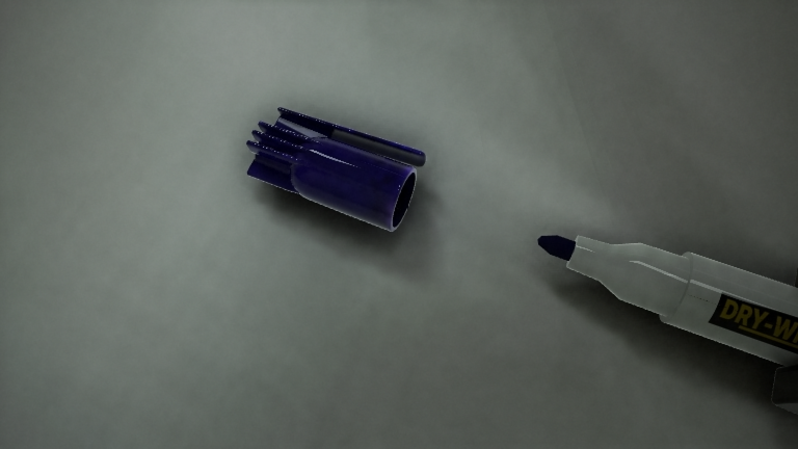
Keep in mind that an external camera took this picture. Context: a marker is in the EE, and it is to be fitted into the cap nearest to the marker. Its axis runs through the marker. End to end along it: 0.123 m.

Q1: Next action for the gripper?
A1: It's lined up and straight, so push it straight in.
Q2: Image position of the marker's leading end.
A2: (537, 239)
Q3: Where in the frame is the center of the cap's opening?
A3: (403, 199)
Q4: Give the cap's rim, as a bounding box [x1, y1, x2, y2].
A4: [392, 172, 415, 227]
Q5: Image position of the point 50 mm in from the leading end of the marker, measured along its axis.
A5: (791, 326)
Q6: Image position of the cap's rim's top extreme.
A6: (413, 172)
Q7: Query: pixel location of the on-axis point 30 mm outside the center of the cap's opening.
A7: (531, 246)
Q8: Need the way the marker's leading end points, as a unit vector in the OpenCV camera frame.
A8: [-0.92, -0.33, 0.22]
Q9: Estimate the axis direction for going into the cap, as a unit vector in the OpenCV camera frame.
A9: [-0.92, -0.34, 0.21]
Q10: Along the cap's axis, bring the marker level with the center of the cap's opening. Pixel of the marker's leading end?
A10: (406, 192)
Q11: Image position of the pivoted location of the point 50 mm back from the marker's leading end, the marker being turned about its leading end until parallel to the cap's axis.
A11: (787, 329)
